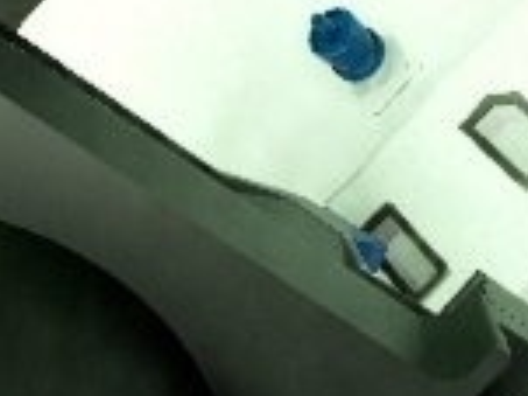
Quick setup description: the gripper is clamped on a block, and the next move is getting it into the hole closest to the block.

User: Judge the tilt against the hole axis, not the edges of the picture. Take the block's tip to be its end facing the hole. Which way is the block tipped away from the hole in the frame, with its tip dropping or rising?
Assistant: rising
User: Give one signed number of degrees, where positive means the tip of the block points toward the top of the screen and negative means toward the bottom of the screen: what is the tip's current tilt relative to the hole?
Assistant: 12
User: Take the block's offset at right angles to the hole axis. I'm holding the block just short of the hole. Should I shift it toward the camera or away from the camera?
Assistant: I should shift it toward the camera.
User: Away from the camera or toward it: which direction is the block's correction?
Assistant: Toward the camera.
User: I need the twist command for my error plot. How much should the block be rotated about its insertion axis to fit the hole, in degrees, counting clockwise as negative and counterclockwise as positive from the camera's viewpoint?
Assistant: -15°
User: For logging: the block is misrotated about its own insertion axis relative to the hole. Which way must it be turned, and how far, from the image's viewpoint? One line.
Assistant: clockwise 15 degrees
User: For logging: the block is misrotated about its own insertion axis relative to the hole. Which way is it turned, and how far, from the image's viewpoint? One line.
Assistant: counterclockwise 15 degrees
